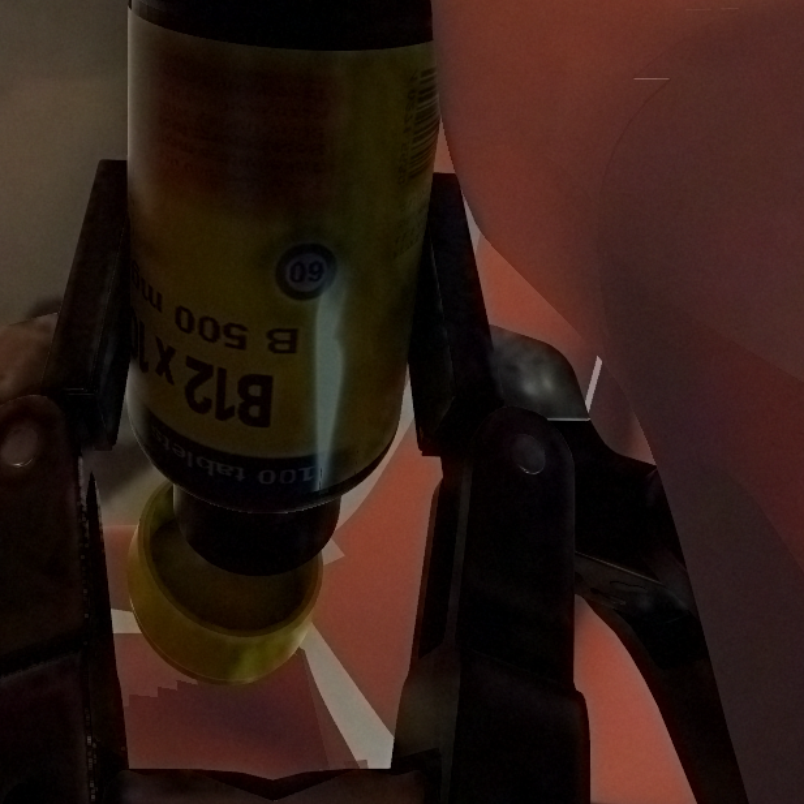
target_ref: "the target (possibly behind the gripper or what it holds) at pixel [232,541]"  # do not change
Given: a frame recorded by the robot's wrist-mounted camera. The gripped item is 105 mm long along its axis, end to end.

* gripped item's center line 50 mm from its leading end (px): (273, 259)
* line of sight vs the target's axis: 43°
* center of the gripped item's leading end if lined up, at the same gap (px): (262, 452)

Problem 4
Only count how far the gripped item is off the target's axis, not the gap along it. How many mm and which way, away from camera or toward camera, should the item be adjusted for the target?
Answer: 10.0 mm away from the camera.

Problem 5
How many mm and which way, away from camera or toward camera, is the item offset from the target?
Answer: 10.0 mm toward the camera.
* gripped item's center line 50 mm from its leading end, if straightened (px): (336, 261)
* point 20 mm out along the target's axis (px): (258, 463)
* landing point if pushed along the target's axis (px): (225, 587)
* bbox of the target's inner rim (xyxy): [149, 470, 312, 629]
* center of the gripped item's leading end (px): (257, 493)
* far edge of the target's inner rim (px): (254, 478)

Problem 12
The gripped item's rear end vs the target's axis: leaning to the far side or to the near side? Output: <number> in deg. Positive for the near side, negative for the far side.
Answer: 6

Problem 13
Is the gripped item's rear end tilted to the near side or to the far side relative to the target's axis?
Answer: near side

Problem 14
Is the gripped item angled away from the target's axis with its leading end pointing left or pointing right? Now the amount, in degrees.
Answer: right, 12°

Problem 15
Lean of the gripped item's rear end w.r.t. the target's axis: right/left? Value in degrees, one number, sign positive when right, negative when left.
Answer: -12
